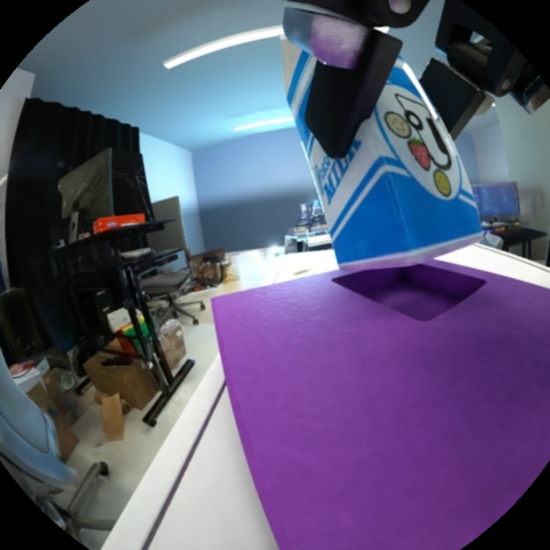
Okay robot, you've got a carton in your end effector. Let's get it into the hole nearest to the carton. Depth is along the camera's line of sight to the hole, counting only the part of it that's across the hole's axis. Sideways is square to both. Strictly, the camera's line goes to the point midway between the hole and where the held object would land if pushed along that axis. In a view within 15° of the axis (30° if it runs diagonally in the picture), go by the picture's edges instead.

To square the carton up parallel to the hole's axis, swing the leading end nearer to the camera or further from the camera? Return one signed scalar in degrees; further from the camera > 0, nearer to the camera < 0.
+8
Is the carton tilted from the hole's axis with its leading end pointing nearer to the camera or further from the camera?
nearer
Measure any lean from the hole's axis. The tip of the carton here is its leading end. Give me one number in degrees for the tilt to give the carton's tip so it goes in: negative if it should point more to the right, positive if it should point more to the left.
+13°
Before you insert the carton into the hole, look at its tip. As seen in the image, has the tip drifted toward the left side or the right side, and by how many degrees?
The right side, 13 degrees
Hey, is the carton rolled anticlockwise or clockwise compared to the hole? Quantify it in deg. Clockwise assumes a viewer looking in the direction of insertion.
clockwise, 5°
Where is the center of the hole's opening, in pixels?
(411, 280)
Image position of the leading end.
(411, 257)
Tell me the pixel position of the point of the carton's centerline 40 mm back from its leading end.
(376, 144)
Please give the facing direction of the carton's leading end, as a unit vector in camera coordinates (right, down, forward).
[0.23, 0.97, 0.02]
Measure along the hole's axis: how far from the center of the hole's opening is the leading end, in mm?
7.8 mm
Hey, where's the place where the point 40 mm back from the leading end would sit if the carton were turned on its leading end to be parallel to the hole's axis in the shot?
(399, 133)
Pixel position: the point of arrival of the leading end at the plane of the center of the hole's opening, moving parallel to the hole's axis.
(410, 280)
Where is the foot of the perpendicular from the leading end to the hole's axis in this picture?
(411, 257)
